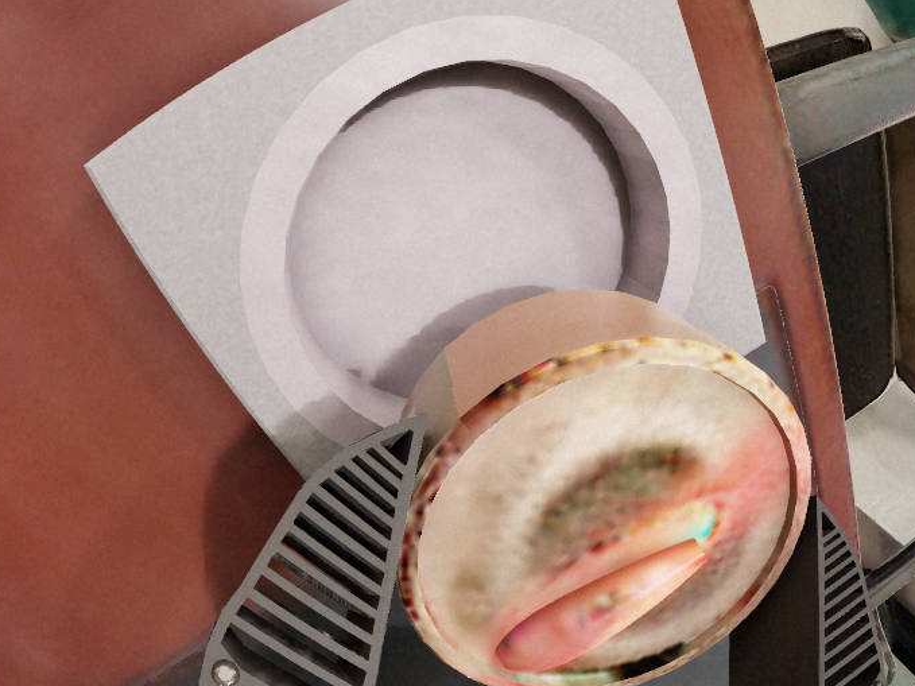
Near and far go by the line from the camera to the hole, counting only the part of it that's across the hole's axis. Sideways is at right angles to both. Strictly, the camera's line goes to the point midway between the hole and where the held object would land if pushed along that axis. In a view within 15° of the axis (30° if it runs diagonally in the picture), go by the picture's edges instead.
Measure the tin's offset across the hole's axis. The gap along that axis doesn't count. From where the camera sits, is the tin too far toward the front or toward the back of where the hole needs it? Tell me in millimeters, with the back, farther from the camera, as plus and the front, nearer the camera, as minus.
+42.9 mm
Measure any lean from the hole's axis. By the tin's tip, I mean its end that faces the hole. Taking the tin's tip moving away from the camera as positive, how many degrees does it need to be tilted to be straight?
-7.7°
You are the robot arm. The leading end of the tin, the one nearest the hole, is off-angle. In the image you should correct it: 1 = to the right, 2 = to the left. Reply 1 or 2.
2
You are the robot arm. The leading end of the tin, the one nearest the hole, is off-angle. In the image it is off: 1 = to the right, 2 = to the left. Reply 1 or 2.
1
